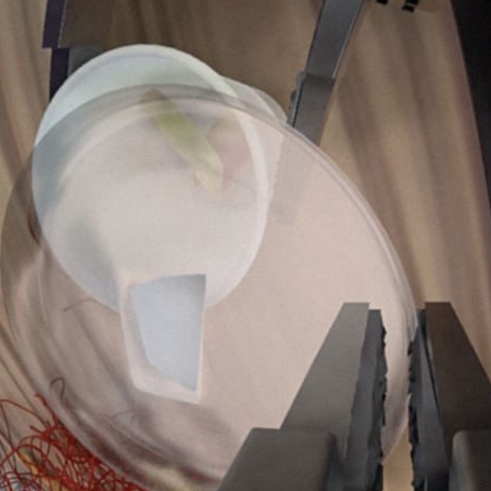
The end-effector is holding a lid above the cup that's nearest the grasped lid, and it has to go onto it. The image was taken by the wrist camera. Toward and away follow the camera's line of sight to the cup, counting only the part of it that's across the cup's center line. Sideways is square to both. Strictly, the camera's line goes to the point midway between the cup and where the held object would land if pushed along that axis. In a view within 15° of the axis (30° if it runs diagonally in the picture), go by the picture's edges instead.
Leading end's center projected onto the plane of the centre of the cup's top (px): (218, 280)
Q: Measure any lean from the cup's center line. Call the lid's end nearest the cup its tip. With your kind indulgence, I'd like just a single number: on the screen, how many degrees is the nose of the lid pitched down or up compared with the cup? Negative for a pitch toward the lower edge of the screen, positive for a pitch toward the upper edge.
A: -6.1°
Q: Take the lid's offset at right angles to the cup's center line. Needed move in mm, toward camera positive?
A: -4.9 mm
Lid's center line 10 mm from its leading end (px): (165, 351)
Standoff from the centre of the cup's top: 21.2 mm
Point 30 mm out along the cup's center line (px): (53, 238)
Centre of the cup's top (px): (130, 194)
